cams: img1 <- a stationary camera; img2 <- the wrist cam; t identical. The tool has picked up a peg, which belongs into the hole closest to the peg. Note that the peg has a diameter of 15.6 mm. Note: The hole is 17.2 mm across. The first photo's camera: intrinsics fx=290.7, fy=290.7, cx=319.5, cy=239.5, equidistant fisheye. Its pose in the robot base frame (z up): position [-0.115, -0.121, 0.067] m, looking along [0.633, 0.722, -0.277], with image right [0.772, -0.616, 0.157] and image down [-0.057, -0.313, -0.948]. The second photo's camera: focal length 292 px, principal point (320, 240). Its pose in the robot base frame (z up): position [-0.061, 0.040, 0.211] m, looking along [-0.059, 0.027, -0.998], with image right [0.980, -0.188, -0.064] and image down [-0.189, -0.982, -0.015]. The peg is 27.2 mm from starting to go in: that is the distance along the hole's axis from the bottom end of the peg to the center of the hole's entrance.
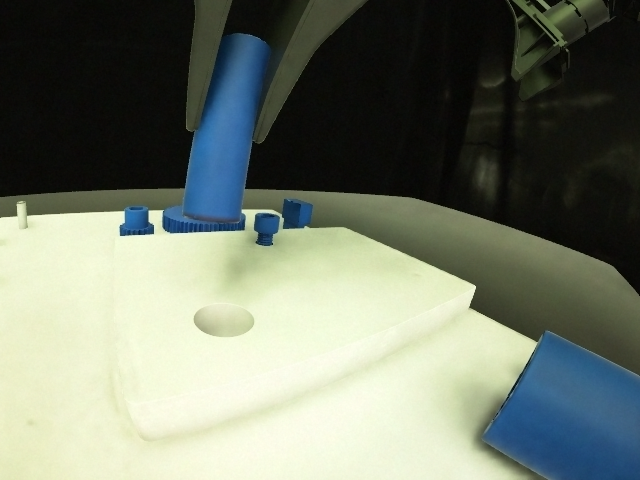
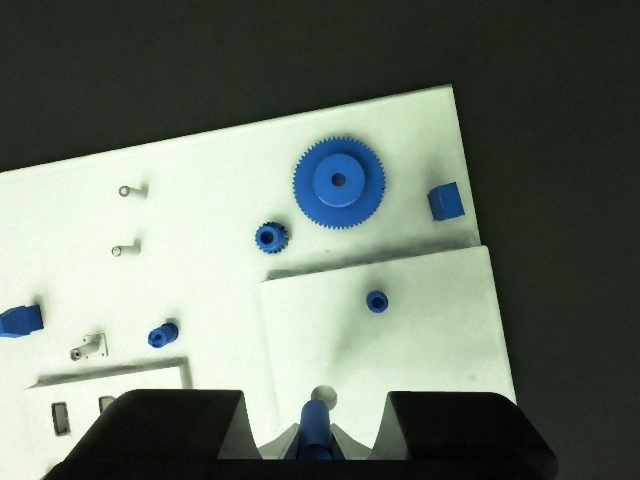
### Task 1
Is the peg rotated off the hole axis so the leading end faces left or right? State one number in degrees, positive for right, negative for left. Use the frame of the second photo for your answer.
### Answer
-3
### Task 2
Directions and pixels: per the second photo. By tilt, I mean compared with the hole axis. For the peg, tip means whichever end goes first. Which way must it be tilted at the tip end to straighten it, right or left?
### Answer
right
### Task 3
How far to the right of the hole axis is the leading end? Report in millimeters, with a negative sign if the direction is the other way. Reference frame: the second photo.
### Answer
-4.2
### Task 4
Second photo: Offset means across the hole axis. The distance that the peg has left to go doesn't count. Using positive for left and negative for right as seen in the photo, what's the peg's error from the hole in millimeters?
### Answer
+4.2 mm
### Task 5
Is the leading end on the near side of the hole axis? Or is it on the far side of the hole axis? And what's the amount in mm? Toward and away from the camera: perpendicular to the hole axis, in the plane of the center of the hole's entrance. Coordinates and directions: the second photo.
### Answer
Near side, 4.9 mm
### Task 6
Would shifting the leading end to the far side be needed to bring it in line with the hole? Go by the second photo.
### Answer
Yes
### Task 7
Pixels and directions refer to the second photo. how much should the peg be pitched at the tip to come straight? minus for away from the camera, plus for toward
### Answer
+9°
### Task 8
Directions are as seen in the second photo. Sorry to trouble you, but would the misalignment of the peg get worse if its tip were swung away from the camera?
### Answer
Yes
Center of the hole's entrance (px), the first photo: (224, 318)
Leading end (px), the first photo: (210, 219)
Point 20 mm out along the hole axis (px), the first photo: (226, 252)
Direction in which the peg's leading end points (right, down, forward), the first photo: [-0.15, 0.98, 0.11]
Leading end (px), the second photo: (315, 414)
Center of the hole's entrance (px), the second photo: (324, 398)
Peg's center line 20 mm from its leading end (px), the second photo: (314, 431)
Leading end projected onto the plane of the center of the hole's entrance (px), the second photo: (318, 389)
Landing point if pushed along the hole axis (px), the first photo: (208, 309)
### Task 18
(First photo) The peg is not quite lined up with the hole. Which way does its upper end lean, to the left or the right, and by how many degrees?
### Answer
To the right, 3°
